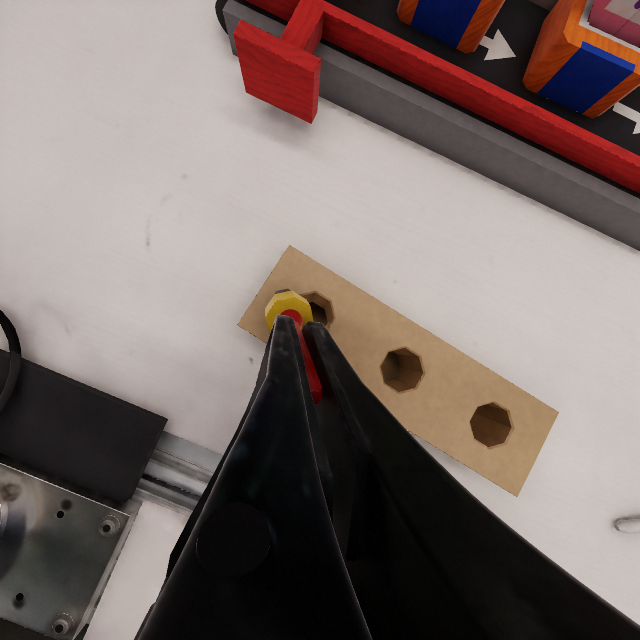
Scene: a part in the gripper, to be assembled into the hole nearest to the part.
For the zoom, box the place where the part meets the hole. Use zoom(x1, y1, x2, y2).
zoom(170, 230, 360, 420)
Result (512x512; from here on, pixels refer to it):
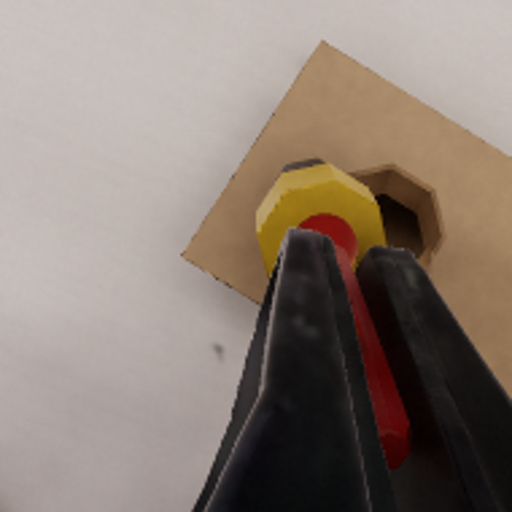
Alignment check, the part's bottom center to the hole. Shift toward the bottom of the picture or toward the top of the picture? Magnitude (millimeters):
5.2 mm down
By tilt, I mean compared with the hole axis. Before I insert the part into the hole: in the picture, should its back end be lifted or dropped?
Lifted
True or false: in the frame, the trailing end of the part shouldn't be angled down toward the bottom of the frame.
True
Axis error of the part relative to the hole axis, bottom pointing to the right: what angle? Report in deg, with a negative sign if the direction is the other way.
-7
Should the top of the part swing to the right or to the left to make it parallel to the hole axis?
left
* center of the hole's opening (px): x=382, y=226
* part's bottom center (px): x=310, y=197
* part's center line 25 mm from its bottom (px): x=321, y=235
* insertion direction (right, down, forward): [-0.07, 0.08, 0.99]
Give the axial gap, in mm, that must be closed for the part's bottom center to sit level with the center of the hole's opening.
Unclear from nearly end-on: about 2 to 20 mm. A side view would help.
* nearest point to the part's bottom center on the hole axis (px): x=383, y=223
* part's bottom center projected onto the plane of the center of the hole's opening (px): x=311, y=201
